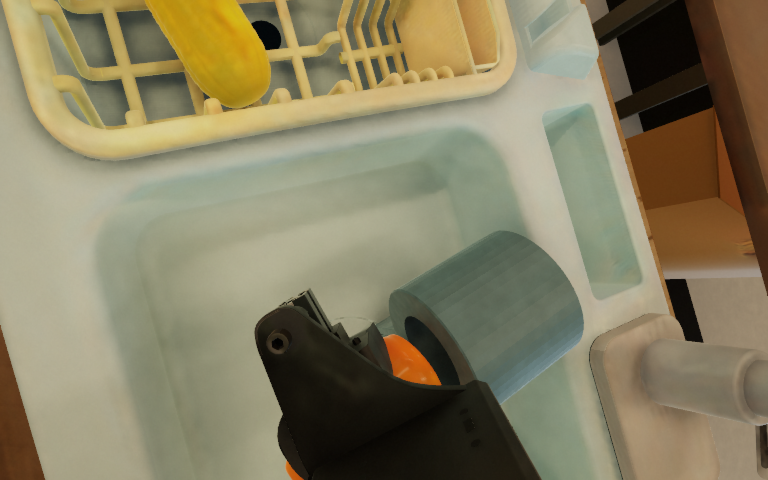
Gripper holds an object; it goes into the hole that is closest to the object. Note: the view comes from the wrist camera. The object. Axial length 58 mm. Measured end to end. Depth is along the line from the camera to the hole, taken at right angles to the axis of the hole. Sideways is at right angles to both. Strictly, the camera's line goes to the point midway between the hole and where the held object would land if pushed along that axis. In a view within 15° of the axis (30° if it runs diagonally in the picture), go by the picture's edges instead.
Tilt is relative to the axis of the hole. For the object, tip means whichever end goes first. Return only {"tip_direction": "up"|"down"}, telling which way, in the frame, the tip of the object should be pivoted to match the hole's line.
{"tip_direction": "down"}
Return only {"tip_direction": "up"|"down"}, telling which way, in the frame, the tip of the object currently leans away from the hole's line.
{"tip_direction": "up"}
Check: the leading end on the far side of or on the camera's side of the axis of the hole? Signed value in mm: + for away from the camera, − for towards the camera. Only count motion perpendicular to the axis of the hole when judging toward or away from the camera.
-1.9
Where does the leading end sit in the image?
[416, 364]
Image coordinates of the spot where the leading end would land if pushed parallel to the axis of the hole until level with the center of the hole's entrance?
[431, 354]
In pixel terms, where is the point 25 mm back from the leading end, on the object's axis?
[367, 409]
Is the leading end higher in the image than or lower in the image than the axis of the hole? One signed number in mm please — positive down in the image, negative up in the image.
-0.4
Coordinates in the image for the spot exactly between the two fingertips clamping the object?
[378, 390]
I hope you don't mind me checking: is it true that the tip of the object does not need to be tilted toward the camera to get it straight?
No
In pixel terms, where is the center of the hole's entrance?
[430, 355]
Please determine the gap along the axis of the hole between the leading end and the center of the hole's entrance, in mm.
7.3
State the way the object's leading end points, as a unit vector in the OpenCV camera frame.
[0.74, -0.52, 0.42]
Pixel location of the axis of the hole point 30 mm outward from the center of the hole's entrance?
[366, 399]
